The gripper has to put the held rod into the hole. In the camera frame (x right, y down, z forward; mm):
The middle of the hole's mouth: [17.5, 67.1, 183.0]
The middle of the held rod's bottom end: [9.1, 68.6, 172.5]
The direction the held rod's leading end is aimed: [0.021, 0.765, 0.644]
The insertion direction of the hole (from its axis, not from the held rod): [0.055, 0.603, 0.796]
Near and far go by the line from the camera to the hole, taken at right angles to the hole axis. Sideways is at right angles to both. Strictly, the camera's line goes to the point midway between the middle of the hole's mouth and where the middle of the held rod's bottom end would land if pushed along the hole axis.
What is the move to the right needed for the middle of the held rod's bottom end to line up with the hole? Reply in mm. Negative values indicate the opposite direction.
8

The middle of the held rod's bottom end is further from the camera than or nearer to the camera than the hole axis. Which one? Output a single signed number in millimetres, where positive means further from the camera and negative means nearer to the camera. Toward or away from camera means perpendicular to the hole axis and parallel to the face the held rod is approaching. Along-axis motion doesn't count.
-8

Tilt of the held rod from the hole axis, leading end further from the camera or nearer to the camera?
nearer

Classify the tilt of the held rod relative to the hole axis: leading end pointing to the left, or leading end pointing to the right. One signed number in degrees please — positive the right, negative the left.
-1.1
